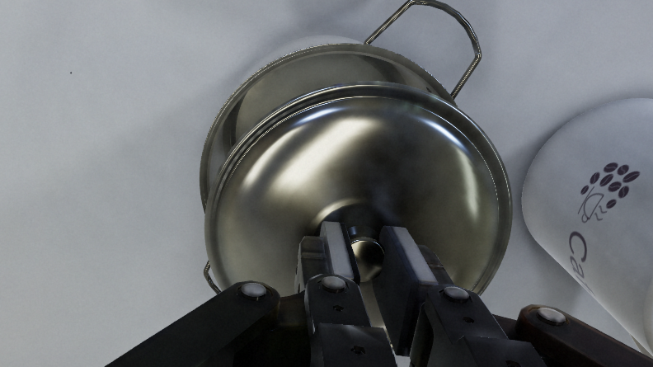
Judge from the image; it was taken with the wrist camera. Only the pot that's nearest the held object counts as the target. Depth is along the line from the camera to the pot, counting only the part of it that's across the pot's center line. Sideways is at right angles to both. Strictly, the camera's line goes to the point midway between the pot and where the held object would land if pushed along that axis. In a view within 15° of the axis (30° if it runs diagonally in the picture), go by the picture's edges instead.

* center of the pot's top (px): [333, 185]
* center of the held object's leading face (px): [353, 234]
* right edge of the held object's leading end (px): [510, 187]
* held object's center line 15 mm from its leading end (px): [360, 256]
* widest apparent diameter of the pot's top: 278 px
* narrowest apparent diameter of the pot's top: 253 px
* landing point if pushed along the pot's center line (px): [345, 208]
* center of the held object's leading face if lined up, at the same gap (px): [340, 208]
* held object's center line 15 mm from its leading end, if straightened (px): [360, 255]
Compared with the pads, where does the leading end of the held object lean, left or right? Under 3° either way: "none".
none
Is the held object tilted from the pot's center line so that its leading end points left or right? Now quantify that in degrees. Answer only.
right, 1°
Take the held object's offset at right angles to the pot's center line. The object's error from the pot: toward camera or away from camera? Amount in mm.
Away from camera, 10.1 mm.
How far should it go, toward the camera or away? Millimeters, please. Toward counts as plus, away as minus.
+10.1 mm
